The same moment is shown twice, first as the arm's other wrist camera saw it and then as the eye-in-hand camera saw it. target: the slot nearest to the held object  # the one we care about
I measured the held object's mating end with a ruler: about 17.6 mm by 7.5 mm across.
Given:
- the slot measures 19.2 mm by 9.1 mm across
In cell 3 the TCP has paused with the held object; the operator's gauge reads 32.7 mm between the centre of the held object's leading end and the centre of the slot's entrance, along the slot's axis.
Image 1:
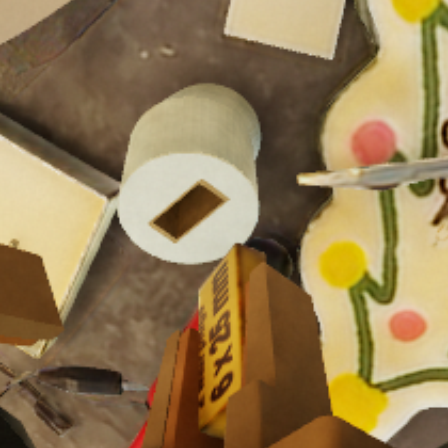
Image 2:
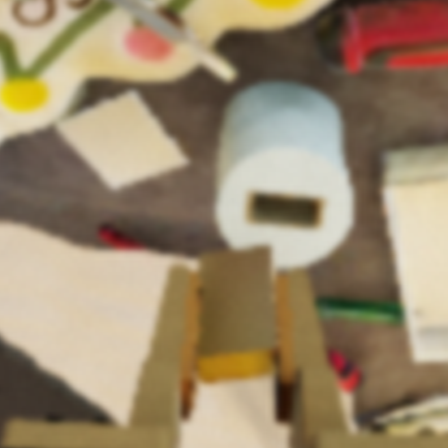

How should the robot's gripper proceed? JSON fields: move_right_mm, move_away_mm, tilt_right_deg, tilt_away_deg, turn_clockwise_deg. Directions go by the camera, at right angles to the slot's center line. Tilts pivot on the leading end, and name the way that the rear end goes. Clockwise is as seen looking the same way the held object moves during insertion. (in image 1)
{"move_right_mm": -10.8, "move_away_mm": 8.4, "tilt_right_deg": 0, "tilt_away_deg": 0, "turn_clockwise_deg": 14}

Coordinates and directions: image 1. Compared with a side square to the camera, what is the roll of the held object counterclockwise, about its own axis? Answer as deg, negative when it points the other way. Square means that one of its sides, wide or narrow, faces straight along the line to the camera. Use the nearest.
-31.5

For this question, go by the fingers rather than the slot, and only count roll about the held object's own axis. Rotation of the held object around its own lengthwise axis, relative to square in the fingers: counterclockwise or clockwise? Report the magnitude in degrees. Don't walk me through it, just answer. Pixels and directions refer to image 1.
11.2 deg counterclockwise
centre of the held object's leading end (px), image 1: (230, 269)
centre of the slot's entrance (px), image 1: (187, 211)
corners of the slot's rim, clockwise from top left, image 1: (152, 222), (199, 181), (224, 200), (176, 239)
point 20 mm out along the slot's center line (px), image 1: (185, 259)
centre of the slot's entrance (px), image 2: (285, 210)
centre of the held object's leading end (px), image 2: (237, 261)
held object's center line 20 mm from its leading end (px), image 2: (238, 308)
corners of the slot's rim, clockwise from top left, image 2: (252, 193), (321, 199), (316, 227), (249, 221)
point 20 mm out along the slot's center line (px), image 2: (288, 247)
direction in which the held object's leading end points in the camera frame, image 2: [-0.05, -0.57, 0.82]
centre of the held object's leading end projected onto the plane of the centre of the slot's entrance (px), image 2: (237, 199)
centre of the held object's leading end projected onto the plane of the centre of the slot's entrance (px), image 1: (228, 187)

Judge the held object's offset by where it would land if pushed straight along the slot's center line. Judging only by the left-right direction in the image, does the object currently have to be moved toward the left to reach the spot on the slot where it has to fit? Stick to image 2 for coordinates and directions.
No

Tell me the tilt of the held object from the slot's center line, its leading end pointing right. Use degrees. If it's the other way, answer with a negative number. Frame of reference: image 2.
-0.5
